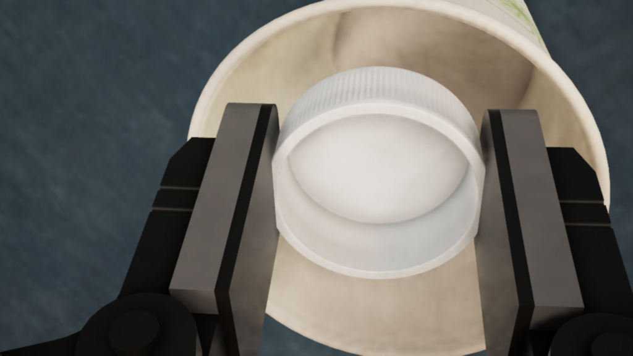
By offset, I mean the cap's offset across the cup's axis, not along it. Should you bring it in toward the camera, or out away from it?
Out away from it
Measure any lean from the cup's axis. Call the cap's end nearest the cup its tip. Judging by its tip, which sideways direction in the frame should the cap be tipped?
Right
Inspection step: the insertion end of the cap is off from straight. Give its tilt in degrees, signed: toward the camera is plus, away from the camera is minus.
5.9°
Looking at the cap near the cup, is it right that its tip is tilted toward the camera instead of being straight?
Yes
